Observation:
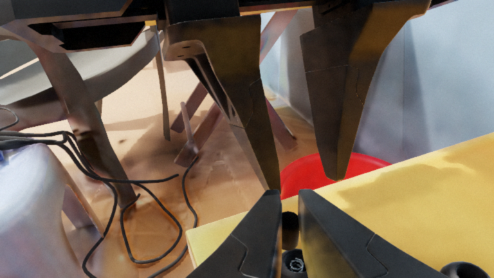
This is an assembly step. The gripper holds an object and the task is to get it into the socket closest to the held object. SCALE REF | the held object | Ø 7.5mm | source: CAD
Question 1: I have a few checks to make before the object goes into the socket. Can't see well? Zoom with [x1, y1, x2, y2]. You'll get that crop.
[240, 168, 350, 278]
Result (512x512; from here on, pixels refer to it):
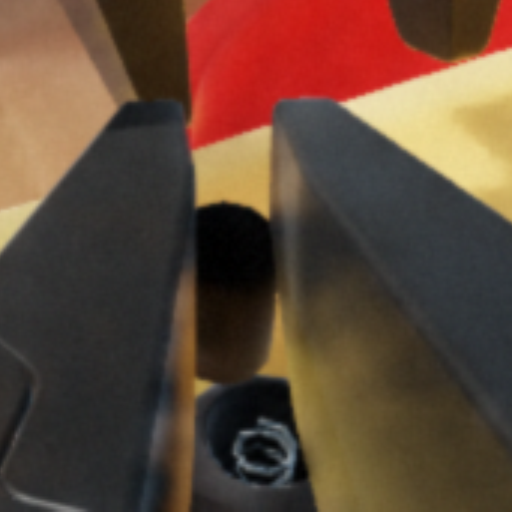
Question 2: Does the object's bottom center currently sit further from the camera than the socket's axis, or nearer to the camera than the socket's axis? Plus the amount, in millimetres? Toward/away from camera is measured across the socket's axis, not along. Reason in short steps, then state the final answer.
Bottom at [220, 342], socket at [266, 433]
Gap along the axis ≈ 7.9 mm
Pushed straight in, it lands at [217, 411]
Its miss has a component of 16.8 px further from the camera
Scale that way ≈ 10.73 px/mm
Offset = 16.8 / 10.73 = 1.6 mm
So: 1.6 mm further
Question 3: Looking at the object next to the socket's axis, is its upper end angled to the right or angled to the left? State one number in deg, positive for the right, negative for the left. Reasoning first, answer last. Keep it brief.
Bottom at [220, 342]
10 mm back along its center line: [226, 264]
If it were straight, that would be at [224, 247]
The difference has a component of 3.1 px to the right
At about 14.12 px/mm, that's 3.1 / 14.12 = 0.2 mm
Its upper end leans asin(0.2 / 10) = 1° that way, so its bottom points to the left
So: 1
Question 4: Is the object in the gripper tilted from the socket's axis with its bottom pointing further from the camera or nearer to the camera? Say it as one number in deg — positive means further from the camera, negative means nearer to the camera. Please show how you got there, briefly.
Bottom at [220, 342]
10 mm back along its center line: [226, 264]
If it were straight, that would be at [224, 247]
The difference has a component of 15.6 px nearer to the camera
At about 10.37 px/mm, that's 15.6 / 10.37 = 1.5 mm
Its upper end leans asin(1.5 / 10) = 9° that way, so its bottom points further from the camera
So: 9
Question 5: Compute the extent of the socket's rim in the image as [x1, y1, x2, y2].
[207, 384, 326, 485]
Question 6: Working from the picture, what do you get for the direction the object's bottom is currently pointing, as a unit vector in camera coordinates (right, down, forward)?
[0.04, 0.76, 0.65]
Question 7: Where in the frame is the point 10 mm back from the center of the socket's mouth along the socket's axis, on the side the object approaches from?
[272, 344]
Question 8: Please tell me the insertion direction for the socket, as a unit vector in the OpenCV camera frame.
[0.04, 0.85, 0.53]
